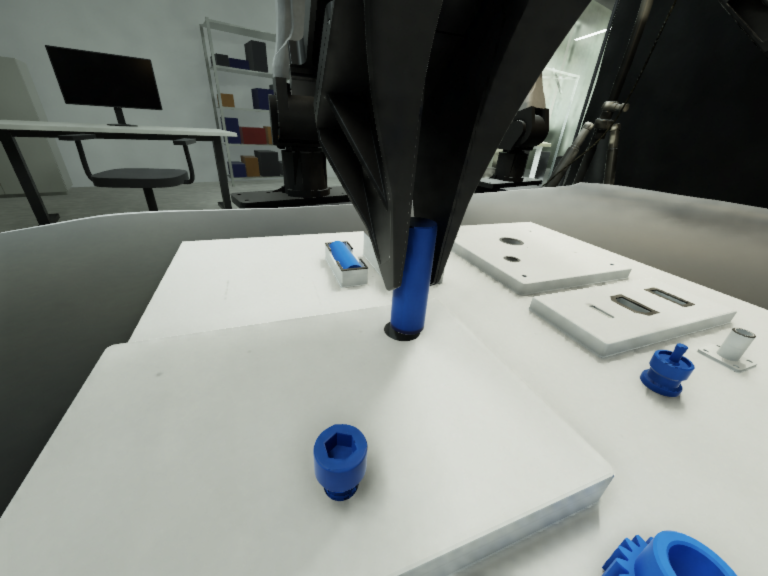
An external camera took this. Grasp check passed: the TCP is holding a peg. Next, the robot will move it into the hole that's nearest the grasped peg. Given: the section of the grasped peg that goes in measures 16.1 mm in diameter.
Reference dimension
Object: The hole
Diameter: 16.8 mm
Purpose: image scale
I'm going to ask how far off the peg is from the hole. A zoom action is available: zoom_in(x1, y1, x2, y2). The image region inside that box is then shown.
zoom_in(340, 210, 520, 390)
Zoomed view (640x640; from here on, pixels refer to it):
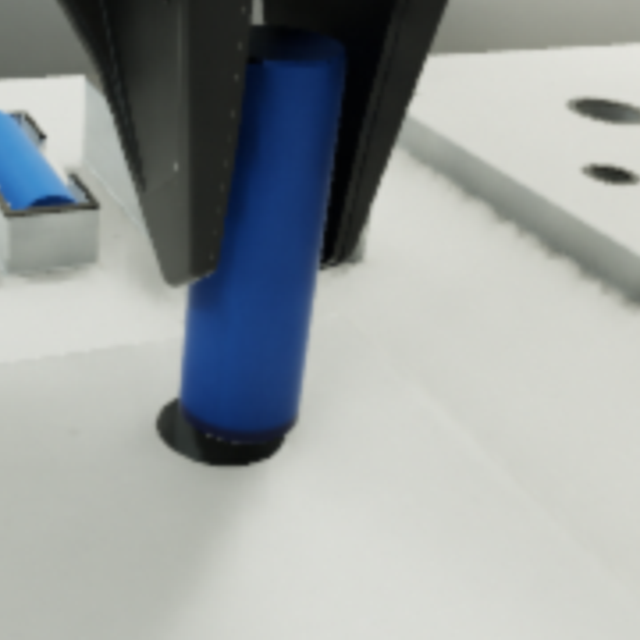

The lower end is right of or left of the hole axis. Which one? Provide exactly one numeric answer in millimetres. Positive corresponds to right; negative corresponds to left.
2

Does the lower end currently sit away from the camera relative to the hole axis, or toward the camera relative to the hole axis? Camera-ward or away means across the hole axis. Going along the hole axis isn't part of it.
Away

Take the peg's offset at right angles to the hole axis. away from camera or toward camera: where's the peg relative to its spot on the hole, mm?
away from camera, 4 mm

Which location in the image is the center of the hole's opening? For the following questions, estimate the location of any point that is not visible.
[220, 426]

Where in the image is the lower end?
[238, 410]

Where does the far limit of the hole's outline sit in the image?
[224, 391]

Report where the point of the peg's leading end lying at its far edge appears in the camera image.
[241, 378]

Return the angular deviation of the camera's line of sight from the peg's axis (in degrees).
56°

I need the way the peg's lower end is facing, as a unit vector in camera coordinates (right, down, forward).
[-0.06, 0.89, 0.46]

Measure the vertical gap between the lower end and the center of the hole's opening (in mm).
0 mm

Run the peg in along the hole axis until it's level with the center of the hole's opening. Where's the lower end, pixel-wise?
[238, 412]

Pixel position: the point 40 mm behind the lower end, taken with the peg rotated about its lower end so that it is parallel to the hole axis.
[269, 126]

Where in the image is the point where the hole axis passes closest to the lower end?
[221, 424]

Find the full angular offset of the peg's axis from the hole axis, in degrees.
0°
